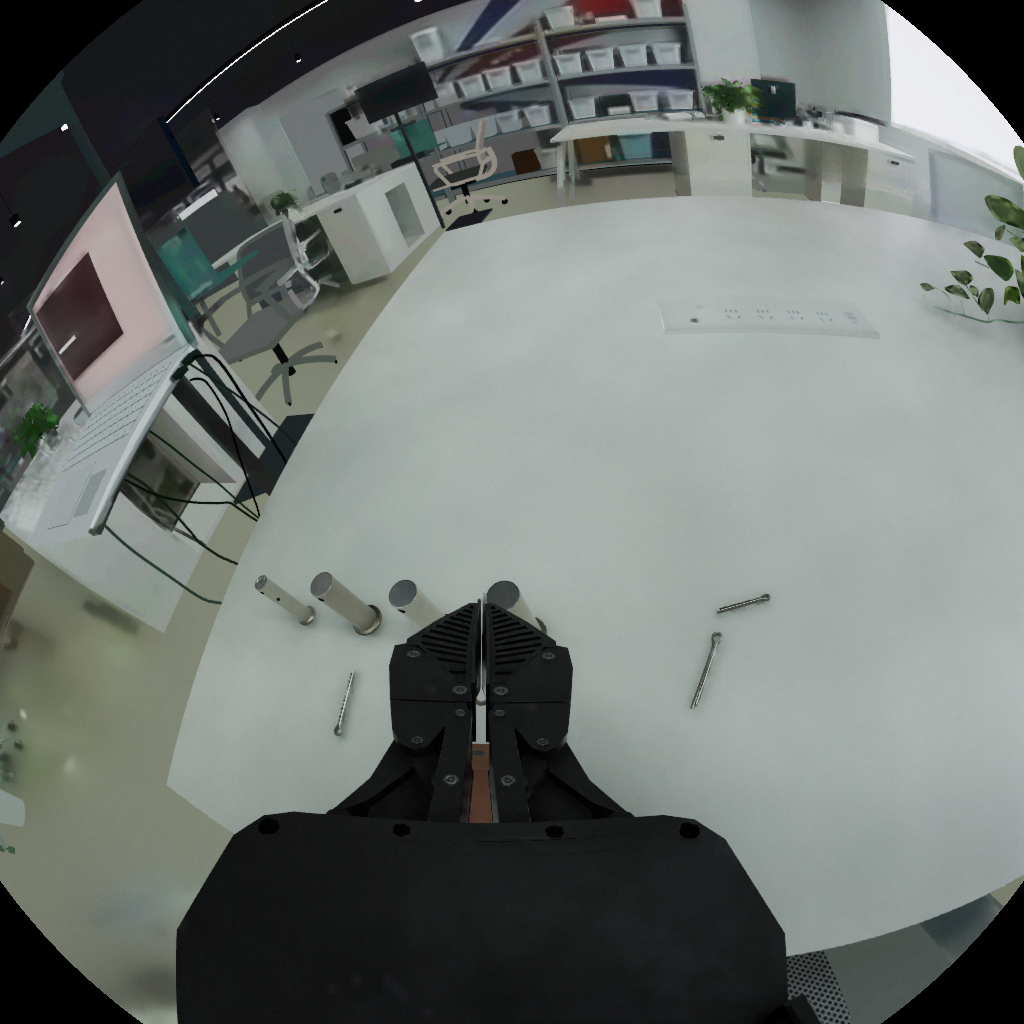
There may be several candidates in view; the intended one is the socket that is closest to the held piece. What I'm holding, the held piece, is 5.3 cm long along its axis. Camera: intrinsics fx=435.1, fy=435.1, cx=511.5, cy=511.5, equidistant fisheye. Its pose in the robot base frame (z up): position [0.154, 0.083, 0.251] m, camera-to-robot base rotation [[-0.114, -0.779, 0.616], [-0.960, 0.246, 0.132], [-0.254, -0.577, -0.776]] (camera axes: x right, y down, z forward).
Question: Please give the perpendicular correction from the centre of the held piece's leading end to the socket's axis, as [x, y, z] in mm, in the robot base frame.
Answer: [0.5, 2.8, 0.5]
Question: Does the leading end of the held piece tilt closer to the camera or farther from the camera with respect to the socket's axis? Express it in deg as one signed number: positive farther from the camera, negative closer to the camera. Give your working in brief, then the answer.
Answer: If it were straight, the held piece would be seen about 72° from end-on
It's seen about 75° from end-on
Its back end leans 75 - 72 = 3° farther from the camera, so its leading end points closer to the camera
Answer: -3
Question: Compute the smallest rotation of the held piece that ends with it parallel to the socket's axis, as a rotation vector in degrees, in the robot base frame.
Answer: [0, -2, -1]
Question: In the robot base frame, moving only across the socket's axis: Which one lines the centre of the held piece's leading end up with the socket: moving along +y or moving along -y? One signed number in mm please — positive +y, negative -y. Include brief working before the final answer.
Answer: Move right ≈ -2.9 mm, along [-0.09, -0.94, -0.32]
Move farther from the camera ≈ 0.5 mm, along [0.51, 0.23, -0.83]
y: -2.9 × -0.94 + 0.5 × 0.23 = 2.8 mm
Answer: 2.8
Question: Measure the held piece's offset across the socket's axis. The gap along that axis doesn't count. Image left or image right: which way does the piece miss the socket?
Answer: Image right
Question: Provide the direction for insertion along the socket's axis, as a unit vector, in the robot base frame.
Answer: [-0.85, 0.24, -0.46]
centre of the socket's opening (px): (475, 752)
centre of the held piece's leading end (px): (481, 705)
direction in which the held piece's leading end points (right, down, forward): [-0.01, 0.98, -0.18]
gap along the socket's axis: 24.8 mm
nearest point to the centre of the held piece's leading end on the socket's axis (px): (475, 705)
